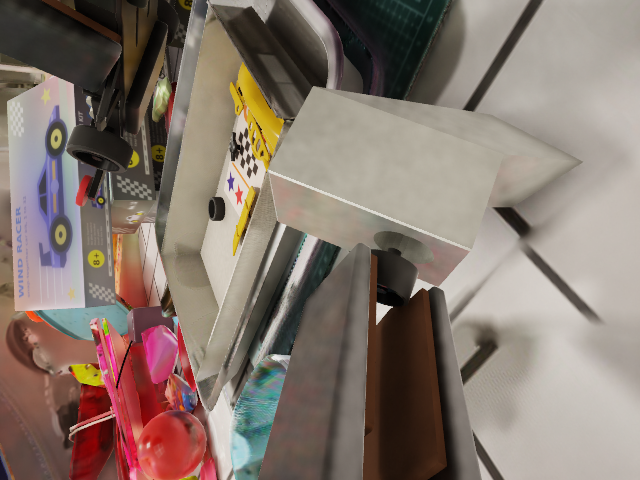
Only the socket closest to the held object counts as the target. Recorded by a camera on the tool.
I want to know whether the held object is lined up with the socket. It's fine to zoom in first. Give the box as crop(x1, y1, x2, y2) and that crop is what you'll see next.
crop(350, 170, 470, 290)
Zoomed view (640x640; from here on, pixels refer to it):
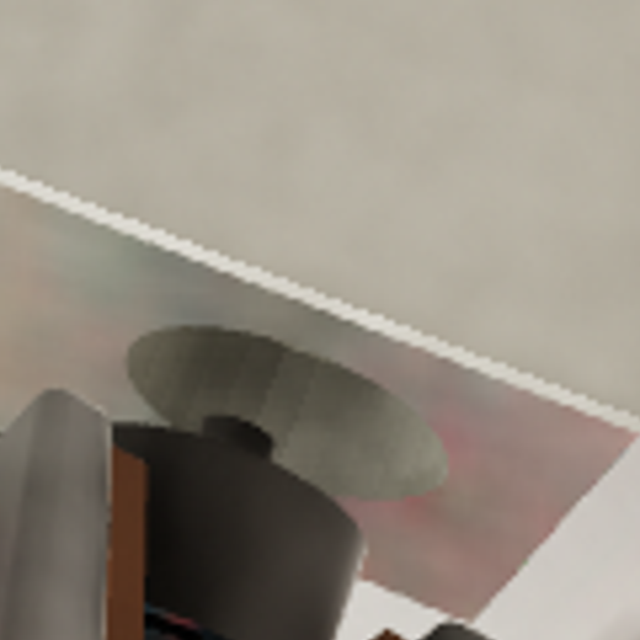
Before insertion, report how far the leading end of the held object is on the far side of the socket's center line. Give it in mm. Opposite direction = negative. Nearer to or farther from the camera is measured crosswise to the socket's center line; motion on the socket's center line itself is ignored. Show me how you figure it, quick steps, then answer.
Leading end at [238, 434], socket at [283, 416]
Gap along the axis ≈ 2.7 mm
Pushed straight in, it lands at [256, 389]
Its miss has a component of 14.9 px toward the camera
Scale that way ≈ 7.61 px/mm
Offset = 14.9 / 7.61 = 2.0 mm
Answer: -2.0
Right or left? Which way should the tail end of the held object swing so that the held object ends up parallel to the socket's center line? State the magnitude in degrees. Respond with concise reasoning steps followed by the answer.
Leading end at [238, 434]
10 mm back along its center line: [173, 607]
If it were straight, that would be at [169, 606]
The difference has a component of 4.0 px right
At about 20.29 px/mm, that's 4.0 / 20.29 = 0.2 mm
Its tail end leans asin(0.2 / 10) = 1° that way, so its leading end points left
Answer: Left, 1°
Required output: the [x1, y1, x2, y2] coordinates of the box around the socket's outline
[125, 326, 447, 499]
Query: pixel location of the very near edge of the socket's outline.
[310, 350]
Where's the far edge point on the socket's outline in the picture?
[259, 473]
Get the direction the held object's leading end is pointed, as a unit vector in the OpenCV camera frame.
[0.38, -0.85, 0.35]
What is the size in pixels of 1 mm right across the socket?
19.4
